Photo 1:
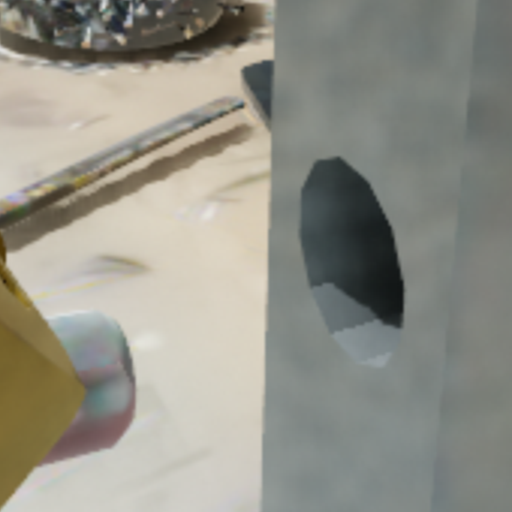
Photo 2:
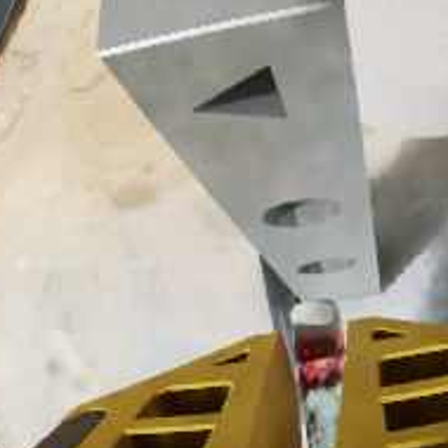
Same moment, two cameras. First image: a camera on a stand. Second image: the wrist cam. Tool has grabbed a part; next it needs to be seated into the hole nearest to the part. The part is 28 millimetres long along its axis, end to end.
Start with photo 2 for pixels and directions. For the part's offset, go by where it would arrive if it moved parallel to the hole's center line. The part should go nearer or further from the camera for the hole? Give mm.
Nearer, 3.8 mm.

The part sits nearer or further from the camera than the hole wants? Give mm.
Further, 3.8 mm.

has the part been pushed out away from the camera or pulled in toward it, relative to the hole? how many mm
pushed out away from the camera, 3.8 mm

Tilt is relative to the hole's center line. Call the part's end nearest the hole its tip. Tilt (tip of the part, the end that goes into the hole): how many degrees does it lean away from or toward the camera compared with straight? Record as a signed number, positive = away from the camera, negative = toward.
5.1°

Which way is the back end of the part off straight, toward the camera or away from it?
Toward the camera, by 5.1°.

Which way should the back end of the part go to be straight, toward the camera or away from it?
Away from the camera, by 5.1°.
